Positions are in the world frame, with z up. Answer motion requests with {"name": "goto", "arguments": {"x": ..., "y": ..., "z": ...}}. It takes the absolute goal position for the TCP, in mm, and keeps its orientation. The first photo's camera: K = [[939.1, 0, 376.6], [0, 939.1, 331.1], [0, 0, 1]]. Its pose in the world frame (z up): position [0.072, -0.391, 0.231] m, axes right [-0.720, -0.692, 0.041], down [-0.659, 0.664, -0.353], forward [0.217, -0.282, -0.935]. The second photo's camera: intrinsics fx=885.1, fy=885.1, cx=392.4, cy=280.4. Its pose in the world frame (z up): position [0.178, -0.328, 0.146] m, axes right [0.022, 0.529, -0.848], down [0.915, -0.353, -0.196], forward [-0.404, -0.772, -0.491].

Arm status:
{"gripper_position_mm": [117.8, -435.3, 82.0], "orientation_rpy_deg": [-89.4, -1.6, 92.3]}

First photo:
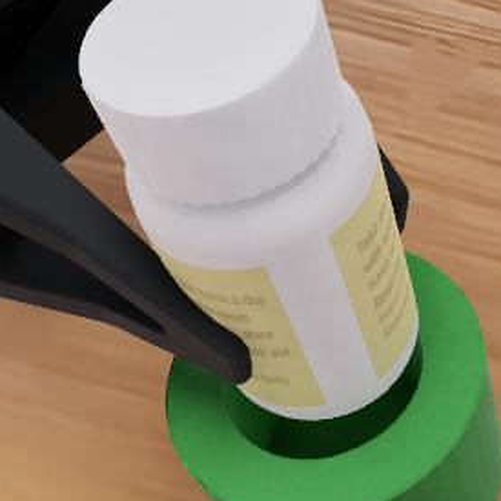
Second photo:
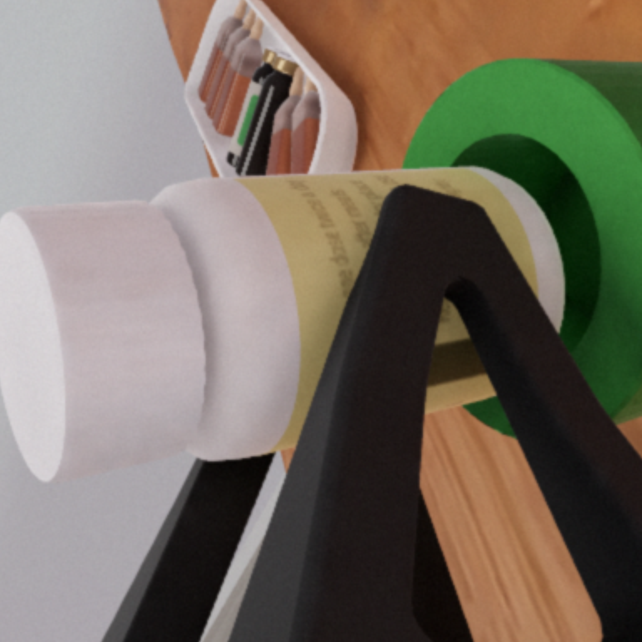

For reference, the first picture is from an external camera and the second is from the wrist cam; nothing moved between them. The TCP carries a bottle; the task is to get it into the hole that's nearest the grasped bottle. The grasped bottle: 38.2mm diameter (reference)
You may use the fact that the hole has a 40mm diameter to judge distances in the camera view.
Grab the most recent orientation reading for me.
[-89.4, -1.6, 92.3]

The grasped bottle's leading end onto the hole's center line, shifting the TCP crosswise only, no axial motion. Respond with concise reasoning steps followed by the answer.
Now at [117.8, -435.3, 82.0]
Move by [-2.4, 4.1, 0.9]
x: 117.8 - 2.4 = 115.4
y: -435.3 + 4.1 = -431.2
z: 82.0 + 0.9 = 82.9
Answer: {"name": "goto", "arguments": {"x": 115.4, "y": -431.2, "z": 82.9}}

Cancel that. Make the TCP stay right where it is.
{"name": "goto", "arguments": {"x": 117.8, "y": -435.3, "z": 82.0}}
